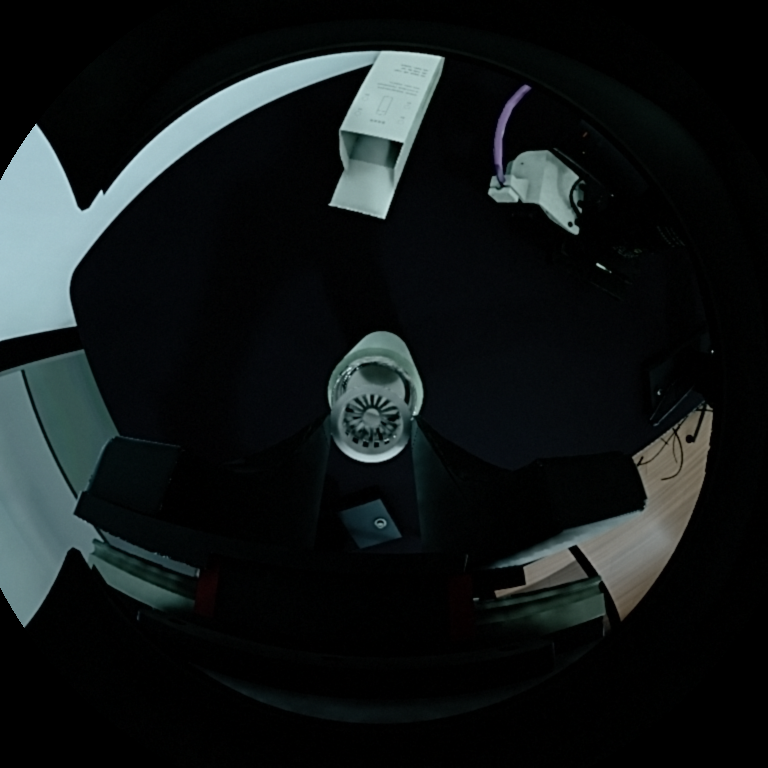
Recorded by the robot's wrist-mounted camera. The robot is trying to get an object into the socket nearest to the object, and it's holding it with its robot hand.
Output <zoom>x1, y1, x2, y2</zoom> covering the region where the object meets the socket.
<zoom>300, 340, 450, 490</zoom>
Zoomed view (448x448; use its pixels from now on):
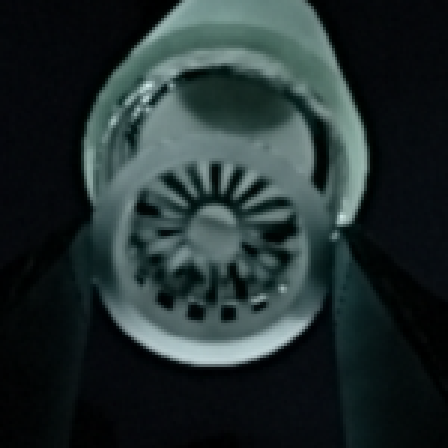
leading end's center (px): [214, 223]
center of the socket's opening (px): [219, 188]
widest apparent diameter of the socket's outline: 245 px
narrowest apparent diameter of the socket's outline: 231 px
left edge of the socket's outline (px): [98, 166]
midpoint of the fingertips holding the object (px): [210, 212]
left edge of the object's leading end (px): [134, 208]
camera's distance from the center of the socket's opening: 17.3 cm
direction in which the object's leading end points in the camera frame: [0.00, -0.23, 0.97]
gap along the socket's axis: 6 mm
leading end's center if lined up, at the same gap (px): [217, 199]
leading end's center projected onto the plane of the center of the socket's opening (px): [216, 211]
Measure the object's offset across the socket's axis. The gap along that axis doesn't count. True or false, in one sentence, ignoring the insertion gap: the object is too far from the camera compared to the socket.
True, it is too far from the camera.
